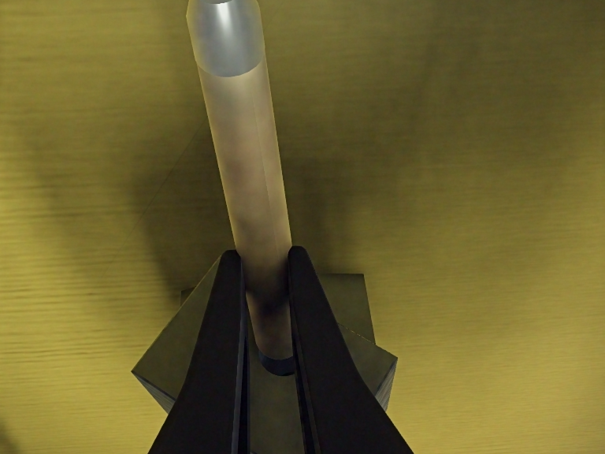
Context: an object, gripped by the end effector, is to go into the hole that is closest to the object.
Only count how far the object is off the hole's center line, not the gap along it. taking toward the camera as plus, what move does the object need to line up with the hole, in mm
+2 mm
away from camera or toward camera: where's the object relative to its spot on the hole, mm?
away from camera, 2 mm
